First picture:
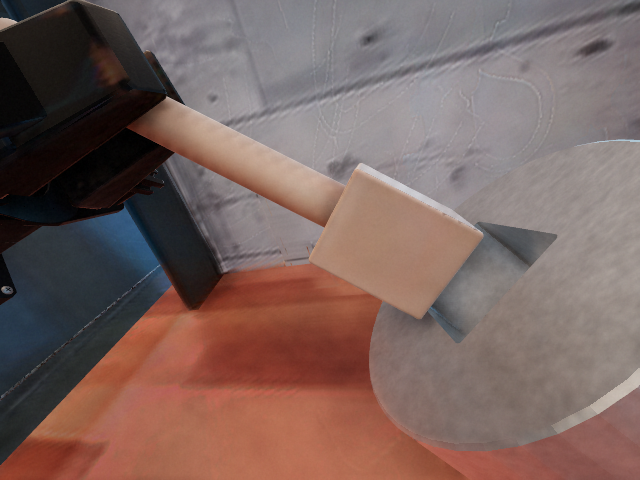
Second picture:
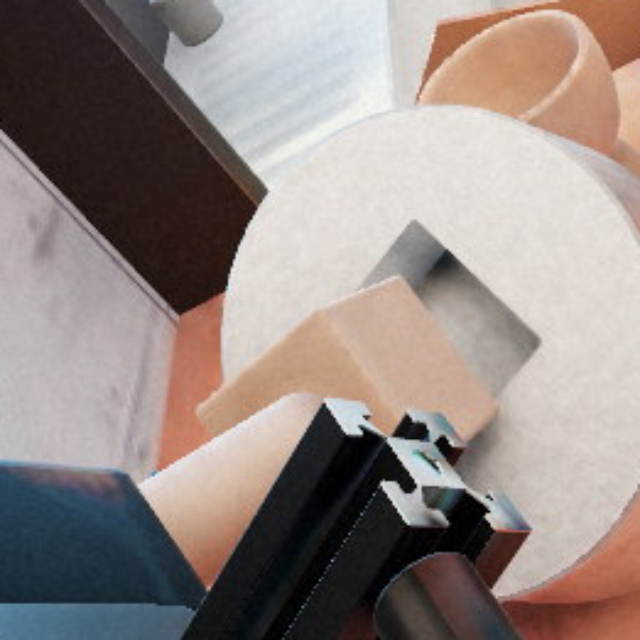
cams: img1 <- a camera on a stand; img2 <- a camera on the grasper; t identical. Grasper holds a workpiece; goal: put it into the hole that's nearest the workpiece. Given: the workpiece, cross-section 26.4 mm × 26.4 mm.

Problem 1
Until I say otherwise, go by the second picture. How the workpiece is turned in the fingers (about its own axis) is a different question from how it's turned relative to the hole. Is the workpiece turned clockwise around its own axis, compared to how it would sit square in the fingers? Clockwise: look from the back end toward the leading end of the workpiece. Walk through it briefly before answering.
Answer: Across its leading end, its midline runs from (343, 318) to (441, 454)
Square in the fingers, that would run from (328, 336) to (458, 437)
So it's rolled about 18° clockwise
=> Yes

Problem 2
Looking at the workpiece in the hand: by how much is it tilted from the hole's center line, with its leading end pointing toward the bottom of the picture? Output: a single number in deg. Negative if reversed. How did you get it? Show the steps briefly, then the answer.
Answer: Leading end at (391, 385)
50 mm back along its center line: (249, 477)
If it were straight, that would be at (217, 405)
The difference has a component of 74.3 px toward the bottom of the picture
At about 8.28 px/mm, that's 74.3 / 8.28 = 9.0 mm
Its back end leans asin(9.0 / 50) = 10° that way, so its leading end points toward the top of the picture
=> -10

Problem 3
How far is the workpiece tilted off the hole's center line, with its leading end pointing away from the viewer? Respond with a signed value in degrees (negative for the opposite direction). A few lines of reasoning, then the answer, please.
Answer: Leading end at (391, 385)
50 mm back along its center line: (249, 477)
If it were straight, that would be at (217, 405)
The difference has a component of 22.7 px toward the viewer
At about 6.58 px/mm, that's 22.7 / 6.58 = 3.4 mm
Its back end leans asin(3.4 / 50) = 4° that way, so its leading end points away from the viewer
=> +4

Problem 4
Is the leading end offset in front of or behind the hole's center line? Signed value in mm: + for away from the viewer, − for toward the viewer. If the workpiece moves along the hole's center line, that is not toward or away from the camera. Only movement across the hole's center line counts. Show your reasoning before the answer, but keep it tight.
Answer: The second picture: leading end at (391, 385), hole at (421, 344)
The first picture: leading end at (438, 260), hole at (469, 272)
Let g be the gap along the axis, d the offset away from the second picture's camera, and s the offset downward in the second picture
s ≈ 6.1 mm
In the second picture it looks 5.3 mm out along the axis: 0.42 g + 0.91 d - 0.03 s = 5.3
In the first picture it looks 7.7 mm out along the axis: 0.86 g + 0.41 d + 0.3 s = 7.7
Solving: g = 5.1 mm, d = 3.7 mm
=> +3.7

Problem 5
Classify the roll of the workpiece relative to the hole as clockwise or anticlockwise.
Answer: Clockwise

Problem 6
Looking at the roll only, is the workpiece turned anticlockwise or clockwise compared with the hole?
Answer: Clockwise
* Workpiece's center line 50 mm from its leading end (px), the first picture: (282, 179)
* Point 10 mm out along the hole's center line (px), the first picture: (440, 249)
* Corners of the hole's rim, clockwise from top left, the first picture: (478, 221), (560, 234), (457, 345), (413, 295)
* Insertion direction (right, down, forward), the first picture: [0.79, 0.60, 0.08]
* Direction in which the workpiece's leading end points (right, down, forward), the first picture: [0.89, 0.46, -0.01]
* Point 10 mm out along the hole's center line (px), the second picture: (394, 345)
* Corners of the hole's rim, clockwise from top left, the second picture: (413, 217), (544, 340), (429, 478), (311, 347)
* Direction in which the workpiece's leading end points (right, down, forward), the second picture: [0.44, 0.01, 0.90]
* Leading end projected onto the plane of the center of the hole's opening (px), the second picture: (405, 383)
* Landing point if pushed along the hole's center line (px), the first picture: (452, 271)
